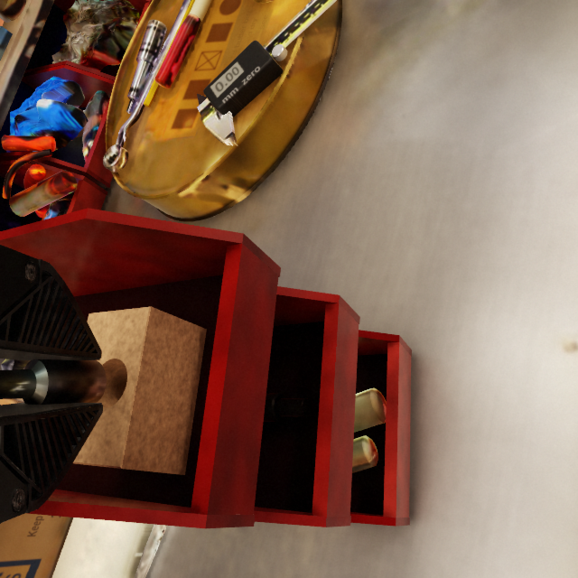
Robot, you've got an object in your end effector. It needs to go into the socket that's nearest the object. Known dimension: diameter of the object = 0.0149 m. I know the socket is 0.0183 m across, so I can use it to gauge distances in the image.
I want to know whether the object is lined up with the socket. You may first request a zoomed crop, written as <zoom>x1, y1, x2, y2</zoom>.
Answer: <zoom>0, 260, 250, 510</zoom>
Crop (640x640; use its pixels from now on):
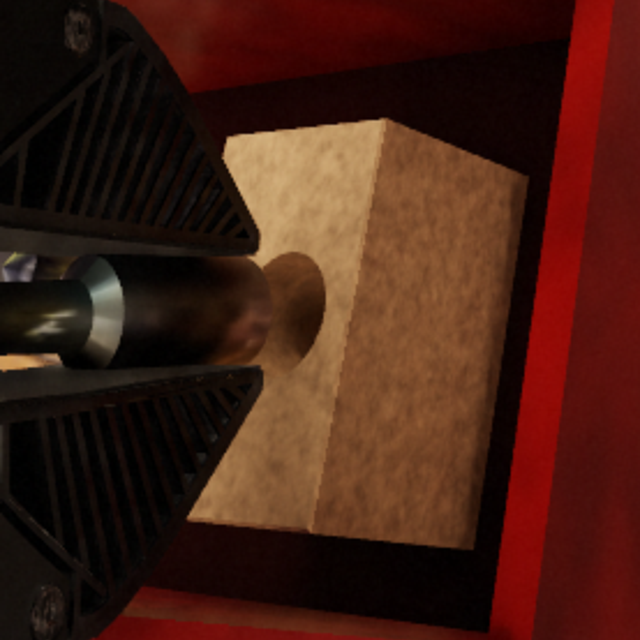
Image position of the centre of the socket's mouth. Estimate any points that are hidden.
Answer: (280, 314)
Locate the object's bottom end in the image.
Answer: (235, 311)
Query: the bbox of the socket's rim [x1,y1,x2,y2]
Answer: [236, 252, 325, 379]
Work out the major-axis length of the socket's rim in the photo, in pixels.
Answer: 132 px
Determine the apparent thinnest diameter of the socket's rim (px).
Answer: 82 px
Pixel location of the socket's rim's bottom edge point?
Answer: (260, 378)
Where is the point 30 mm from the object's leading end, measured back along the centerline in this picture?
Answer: (22, 317)
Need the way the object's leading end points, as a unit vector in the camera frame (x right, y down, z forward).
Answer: [0.56, 0.10, 0.82]
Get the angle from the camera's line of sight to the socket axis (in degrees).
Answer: 51°
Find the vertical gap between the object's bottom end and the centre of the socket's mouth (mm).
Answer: 12 mm
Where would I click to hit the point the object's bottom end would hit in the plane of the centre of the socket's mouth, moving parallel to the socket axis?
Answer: (305, 328)
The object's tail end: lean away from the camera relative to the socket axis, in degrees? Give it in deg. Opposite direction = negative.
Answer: -1
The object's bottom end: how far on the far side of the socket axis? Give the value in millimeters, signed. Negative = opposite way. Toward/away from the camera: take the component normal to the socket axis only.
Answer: -6
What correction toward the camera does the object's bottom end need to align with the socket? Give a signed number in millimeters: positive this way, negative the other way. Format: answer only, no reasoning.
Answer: -6
